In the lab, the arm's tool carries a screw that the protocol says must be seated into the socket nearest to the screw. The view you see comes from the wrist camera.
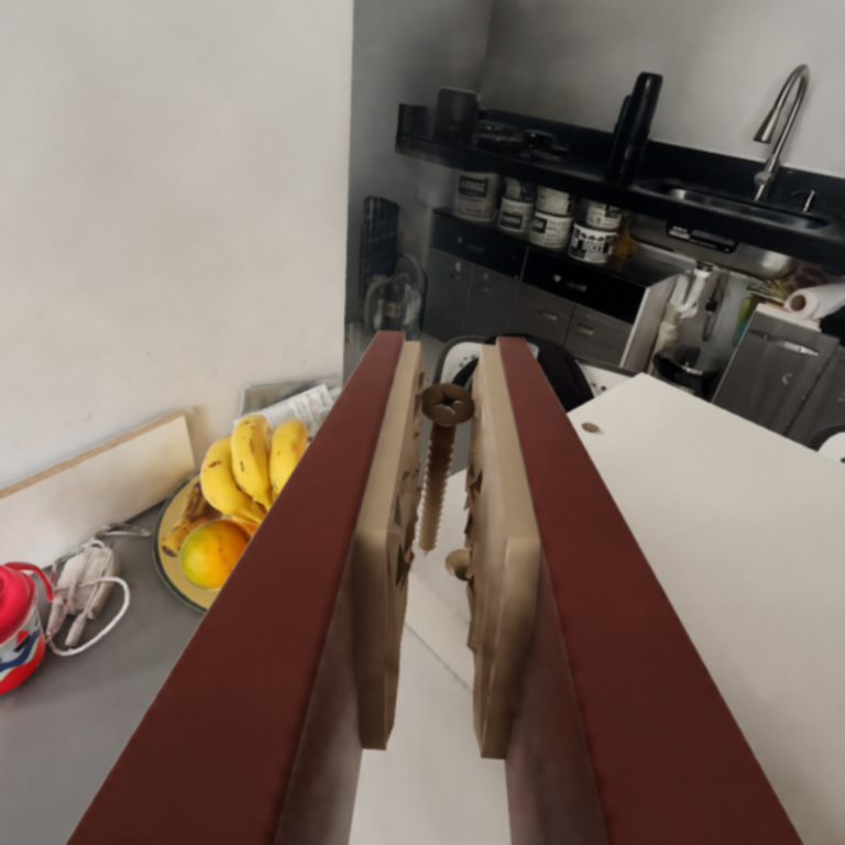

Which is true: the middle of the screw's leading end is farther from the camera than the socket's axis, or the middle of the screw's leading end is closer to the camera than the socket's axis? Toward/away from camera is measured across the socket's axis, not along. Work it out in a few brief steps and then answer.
Lower end at (424, 556), socket at (465, 565)
Gap along the axis ≈ 3.7 mm
Pushed straight in, it lands at (422, 571)
Its miss has a component of 15.3 px closer to the camera
Scale that way ≈ 4.31 px/mm
Offset = 15.3 / 4.31 = 3.5 mm
Answer: closer

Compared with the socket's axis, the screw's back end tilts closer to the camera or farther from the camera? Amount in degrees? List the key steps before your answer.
If it were straight, the screw would be seen about 42° from end-on
It's seen about 31° from end-on
Its back end leans 42 - 31 = 11° closer to the camera, so its lower end points farther from the camera
Answer: 11 degrees closer

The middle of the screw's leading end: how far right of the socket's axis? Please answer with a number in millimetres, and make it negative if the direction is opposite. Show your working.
Lower end at (424, 556), socket at (465, 565)
Gap along the axis ≈ 3.7 mm
Pushed straight in, it lands at (422, 571)
Its miss has a component of 41.4 px left
Scale that way ≈ 5.62 px/mm
Offset = 41.4 / 5.62 = 7.4 mm
Answer: -7.4
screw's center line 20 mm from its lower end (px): (435, 484)
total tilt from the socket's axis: 11 degrees
